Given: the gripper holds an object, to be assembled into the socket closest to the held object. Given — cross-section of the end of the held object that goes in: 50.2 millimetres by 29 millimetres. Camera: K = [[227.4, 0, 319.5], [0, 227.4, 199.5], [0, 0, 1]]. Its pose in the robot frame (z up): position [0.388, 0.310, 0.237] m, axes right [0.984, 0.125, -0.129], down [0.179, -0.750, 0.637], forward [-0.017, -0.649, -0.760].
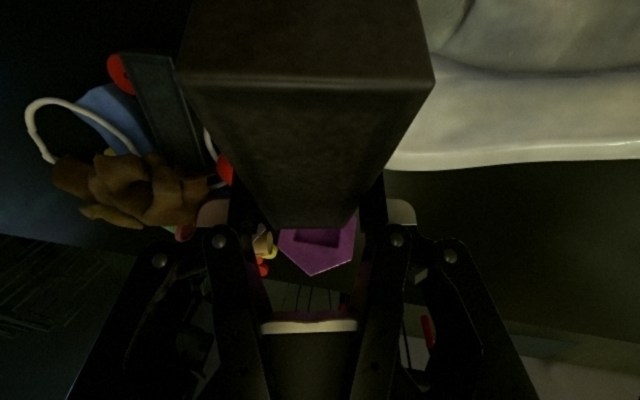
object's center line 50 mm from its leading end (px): [309, 180]
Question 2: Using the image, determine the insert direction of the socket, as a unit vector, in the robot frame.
[0.00, -0.88, -0.48]
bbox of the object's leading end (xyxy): [273, 191, 344, 230]
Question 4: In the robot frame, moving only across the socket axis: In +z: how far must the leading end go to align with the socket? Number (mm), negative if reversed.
-9.0
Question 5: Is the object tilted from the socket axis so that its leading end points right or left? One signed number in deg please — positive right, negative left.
0.3
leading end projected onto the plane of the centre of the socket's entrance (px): [308, 238]
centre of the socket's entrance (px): [318, 231]
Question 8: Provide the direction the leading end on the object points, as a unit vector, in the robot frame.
[0.00, -0.87, -0.49]
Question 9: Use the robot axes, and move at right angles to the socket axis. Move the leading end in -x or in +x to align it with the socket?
+x
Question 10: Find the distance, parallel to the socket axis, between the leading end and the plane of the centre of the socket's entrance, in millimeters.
Hard to tell when looking along the axis: about 92 to 120 mm. A side view would help.
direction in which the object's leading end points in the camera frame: [-0.04, 0.34, 0.94]
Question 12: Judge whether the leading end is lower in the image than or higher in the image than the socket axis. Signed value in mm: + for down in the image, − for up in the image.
8.5
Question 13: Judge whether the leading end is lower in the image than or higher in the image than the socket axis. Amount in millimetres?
lower, 8.5 mm
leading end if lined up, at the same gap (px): [323, 199]
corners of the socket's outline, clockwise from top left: [298, 214], [342, 222], [338, 248], [292, 240]
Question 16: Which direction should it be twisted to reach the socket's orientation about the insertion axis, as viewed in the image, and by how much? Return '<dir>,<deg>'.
clockwise,10.5
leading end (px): [309, 209]
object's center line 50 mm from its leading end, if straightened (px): [309, 179]
